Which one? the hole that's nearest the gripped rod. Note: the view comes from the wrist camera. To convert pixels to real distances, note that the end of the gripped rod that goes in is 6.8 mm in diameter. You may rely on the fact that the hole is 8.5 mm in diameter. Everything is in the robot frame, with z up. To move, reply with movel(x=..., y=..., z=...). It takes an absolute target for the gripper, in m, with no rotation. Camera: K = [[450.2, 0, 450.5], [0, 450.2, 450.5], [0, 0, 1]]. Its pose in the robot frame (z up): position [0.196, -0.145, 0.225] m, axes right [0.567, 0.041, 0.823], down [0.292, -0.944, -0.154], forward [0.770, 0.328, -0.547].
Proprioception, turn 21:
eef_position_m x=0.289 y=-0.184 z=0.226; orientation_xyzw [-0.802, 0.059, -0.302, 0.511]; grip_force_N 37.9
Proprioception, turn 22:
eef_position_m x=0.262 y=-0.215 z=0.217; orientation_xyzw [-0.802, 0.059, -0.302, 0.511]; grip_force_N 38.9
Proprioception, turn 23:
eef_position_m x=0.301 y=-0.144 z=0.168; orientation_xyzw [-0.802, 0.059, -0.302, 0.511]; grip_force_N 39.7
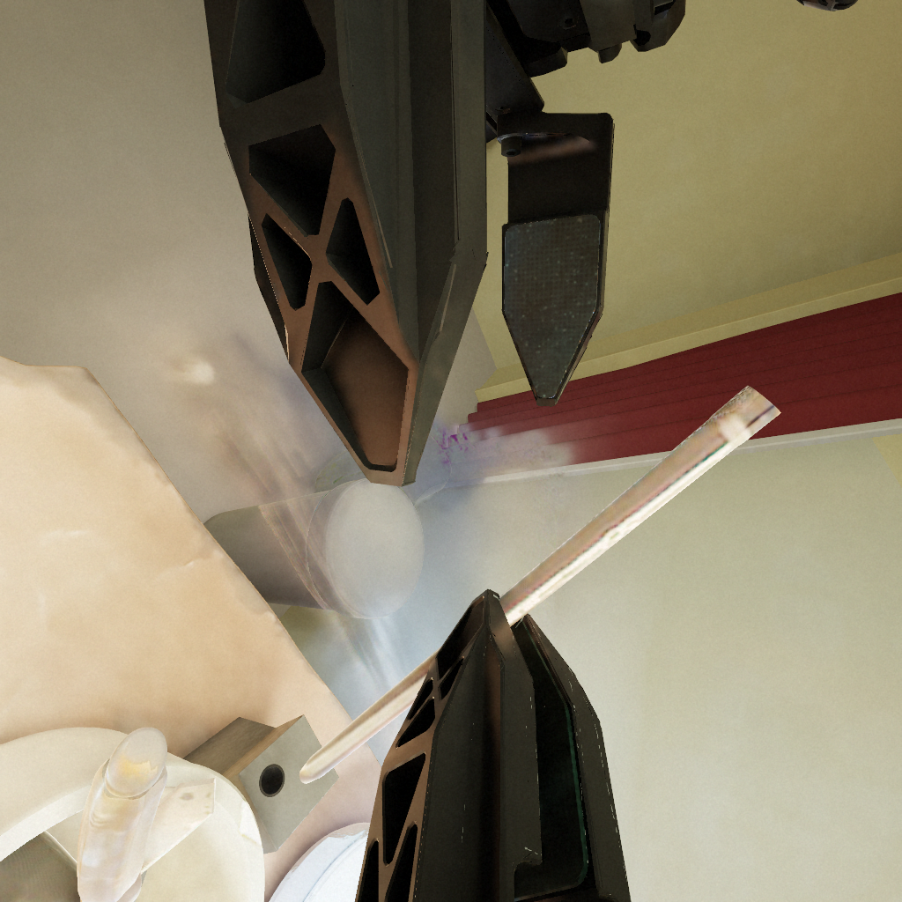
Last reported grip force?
39.7 N
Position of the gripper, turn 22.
x=0.262 y=-0.215 z=0.217
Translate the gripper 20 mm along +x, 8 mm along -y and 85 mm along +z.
movel(x=0.321, y=-0.152, z=0.253)
